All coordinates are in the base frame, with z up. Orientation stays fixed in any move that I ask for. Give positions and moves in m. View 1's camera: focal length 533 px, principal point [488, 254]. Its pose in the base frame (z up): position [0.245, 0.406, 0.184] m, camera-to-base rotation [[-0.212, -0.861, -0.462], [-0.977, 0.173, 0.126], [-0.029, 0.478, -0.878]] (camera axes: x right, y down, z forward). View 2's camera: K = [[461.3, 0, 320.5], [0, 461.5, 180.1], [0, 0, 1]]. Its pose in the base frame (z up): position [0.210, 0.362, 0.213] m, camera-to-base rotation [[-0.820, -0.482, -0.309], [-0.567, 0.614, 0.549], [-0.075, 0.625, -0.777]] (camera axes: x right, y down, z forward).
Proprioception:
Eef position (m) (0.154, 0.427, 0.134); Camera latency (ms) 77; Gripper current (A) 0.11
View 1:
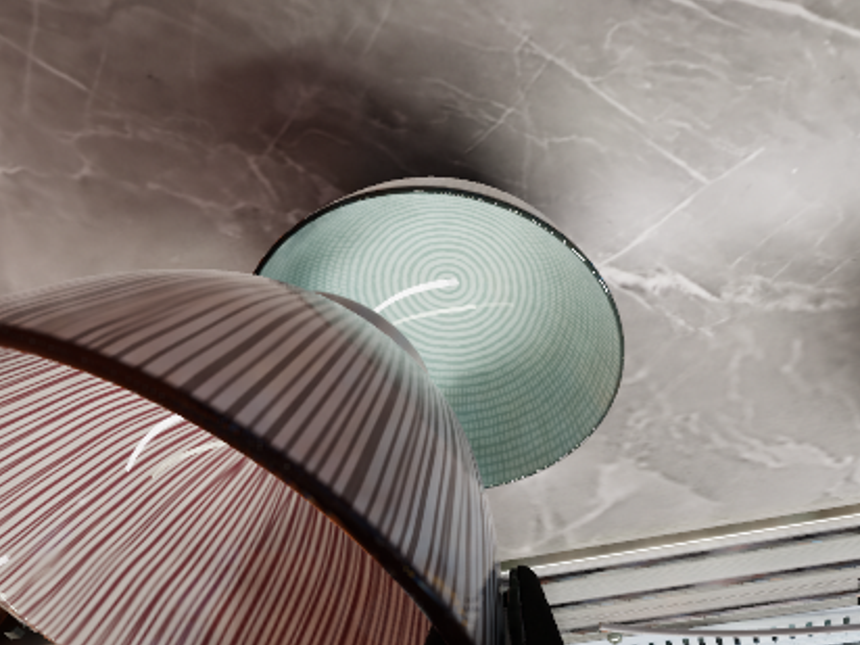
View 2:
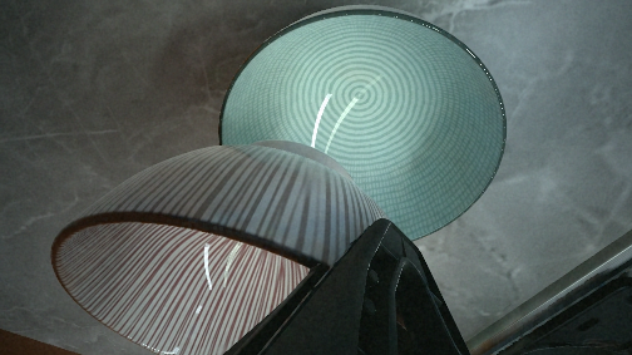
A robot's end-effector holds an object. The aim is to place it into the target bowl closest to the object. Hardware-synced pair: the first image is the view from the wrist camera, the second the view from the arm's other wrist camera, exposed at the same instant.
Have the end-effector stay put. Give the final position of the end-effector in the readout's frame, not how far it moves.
(0.154, 0.427, 0.134)
